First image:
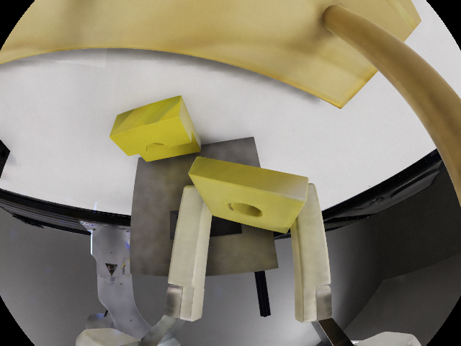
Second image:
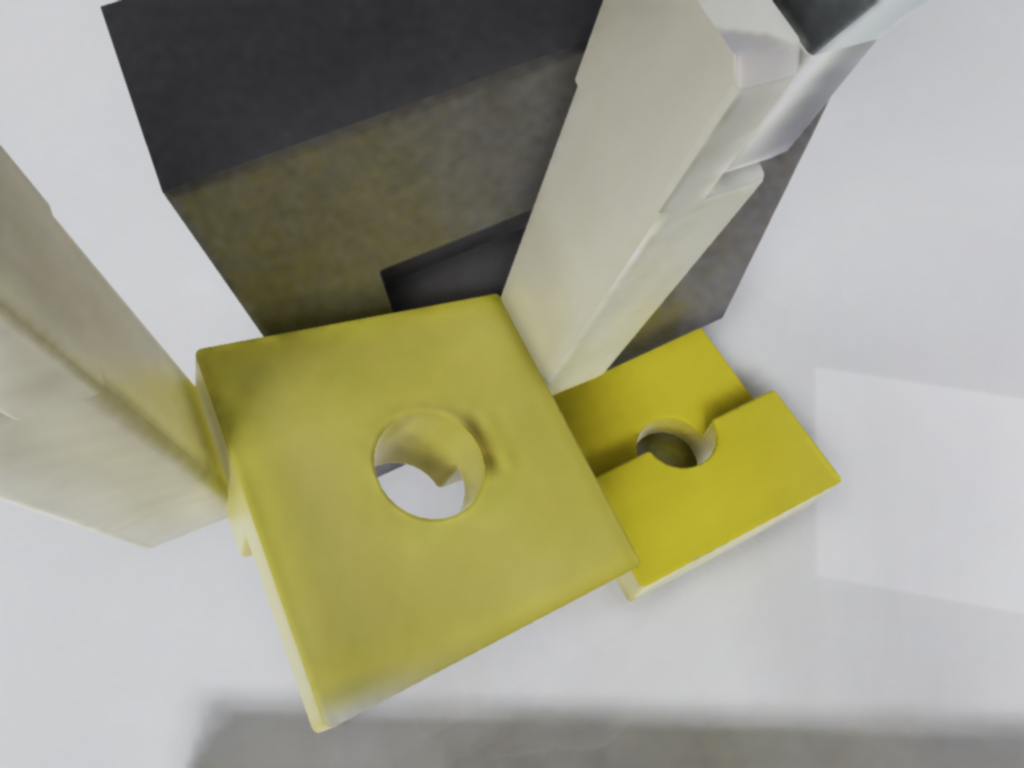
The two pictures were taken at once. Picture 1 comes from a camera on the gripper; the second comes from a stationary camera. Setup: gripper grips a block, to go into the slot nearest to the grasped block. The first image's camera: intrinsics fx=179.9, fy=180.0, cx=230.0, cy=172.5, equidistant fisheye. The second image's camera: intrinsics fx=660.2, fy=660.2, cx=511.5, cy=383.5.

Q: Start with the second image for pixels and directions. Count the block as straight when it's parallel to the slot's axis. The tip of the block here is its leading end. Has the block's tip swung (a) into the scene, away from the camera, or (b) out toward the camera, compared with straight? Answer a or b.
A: b

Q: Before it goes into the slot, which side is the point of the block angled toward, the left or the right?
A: It's angled toward the right.

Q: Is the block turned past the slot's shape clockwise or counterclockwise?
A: clockwise

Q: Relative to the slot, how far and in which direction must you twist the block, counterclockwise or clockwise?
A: Twist it 23.3° counterclockwise.

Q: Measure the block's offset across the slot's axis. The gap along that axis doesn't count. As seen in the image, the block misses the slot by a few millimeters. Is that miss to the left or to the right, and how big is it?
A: To the left, 34 mm

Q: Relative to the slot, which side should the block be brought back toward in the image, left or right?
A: Right

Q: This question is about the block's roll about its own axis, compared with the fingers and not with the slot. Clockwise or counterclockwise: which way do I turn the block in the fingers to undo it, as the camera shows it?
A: counterclockwise

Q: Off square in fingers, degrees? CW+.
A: +15.7°
